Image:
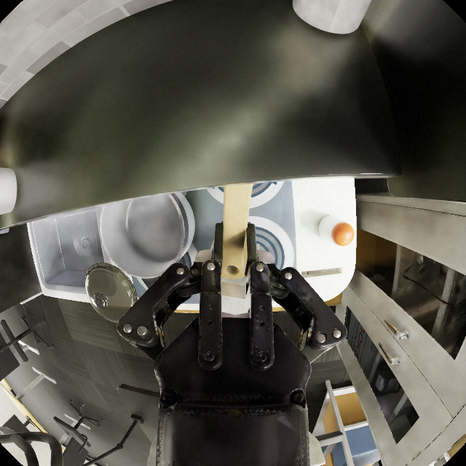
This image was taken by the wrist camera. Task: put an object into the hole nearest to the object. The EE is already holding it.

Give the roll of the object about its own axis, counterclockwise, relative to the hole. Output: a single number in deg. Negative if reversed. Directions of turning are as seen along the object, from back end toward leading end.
4
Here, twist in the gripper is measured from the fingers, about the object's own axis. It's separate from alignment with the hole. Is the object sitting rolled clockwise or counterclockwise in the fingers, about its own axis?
clockwise
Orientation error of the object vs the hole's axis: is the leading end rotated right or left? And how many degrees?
1 degree right
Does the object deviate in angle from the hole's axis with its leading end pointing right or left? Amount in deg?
1 degree right
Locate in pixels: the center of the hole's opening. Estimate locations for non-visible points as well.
(230, 277)
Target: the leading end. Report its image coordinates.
(231, 276)
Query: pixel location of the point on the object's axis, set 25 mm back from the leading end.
(232, 258)
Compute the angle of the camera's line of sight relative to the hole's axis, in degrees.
39
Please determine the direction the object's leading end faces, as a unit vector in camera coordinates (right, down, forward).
[-0.05, 0.78, 0.63]
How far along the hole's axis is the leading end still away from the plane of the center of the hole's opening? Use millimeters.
0 mm
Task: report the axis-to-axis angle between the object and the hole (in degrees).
1
